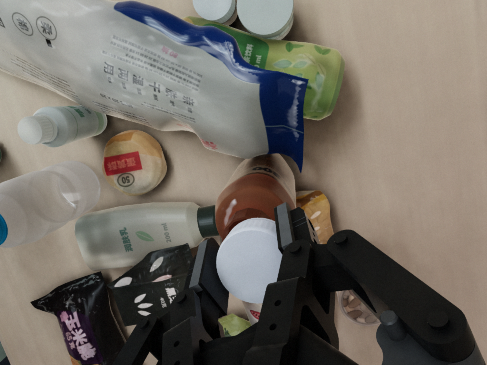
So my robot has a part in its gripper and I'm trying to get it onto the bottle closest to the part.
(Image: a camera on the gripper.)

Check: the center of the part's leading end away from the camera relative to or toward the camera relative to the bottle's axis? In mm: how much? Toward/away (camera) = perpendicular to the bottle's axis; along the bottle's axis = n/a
11.1 mm toward

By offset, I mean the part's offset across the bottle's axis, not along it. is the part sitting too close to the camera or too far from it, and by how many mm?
too close to the camera, 11.1 mm

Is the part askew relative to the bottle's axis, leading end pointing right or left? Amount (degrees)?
5 degrees right
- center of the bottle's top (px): (247, 241)
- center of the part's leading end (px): (260, 252)
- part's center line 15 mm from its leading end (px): (256, 262)
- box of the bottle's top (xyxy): [222, 216, 273, 265]
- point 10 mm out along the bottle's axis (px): (245, 248)
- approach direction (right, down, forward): [0.13, -0.25, 0.96]
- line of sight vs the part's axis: 22 degrees
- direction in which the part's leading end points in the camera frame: [0.19, -0.17, 0.97]
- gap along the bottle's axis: 33.6 mm
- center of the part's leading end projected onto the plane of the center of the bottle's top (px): (265, 228)
